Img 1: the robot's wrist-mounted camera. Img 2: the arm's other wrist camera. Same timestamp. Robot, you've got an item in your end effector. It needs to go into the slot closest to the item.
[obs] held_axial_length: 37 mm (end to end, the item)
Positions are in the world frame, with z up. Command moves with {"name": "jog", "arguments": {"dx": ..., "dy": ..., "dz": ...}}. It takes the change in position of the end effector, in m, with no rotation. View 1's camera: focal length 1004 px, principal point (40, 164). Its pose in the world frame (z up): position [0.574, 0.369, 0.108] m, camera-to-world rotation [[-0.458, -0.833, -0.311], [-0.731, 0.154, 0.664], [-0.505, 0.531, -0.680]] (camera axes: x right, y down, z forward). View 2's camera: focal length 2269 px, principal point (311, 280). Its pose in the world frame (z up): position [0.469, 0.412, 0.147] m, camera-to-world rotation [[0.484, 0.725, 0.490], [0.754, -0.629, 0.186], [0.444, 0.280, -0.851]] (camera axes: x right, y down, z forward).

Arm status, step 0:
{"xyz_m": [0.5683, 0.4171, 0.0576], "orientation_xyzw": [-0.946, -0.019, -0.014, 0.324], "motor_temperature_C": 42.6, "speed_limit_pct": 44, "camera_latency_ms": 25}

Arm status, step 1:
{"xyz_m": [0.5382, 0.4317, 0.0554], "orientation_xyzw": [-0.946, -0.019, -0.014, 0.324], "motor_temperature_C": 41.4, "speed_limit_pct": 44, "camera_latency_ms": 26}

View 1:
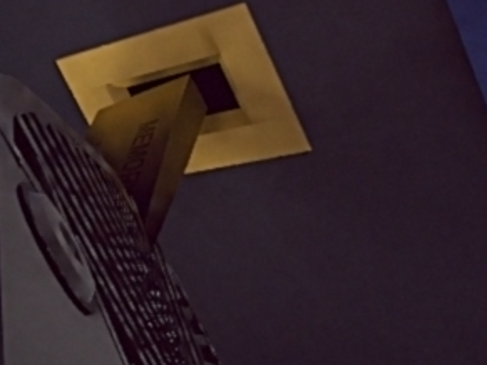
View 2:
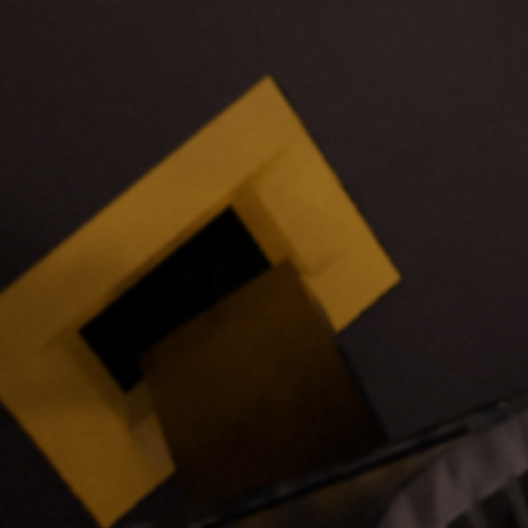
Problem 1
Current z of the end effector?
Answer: 0.0554 m
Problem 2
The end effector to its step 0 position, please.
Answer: {"name": "jog", "arguments": {"dx": 0.0301, "dy": -0.0146, "dz": 0.0022}}
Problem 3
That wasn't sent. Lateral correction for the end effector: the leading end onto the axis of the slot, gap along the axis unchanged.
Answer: {"name": "jog", "arguments": {"dx": -0.0015, "dy": -0.0008, "dz": 0.0000}}
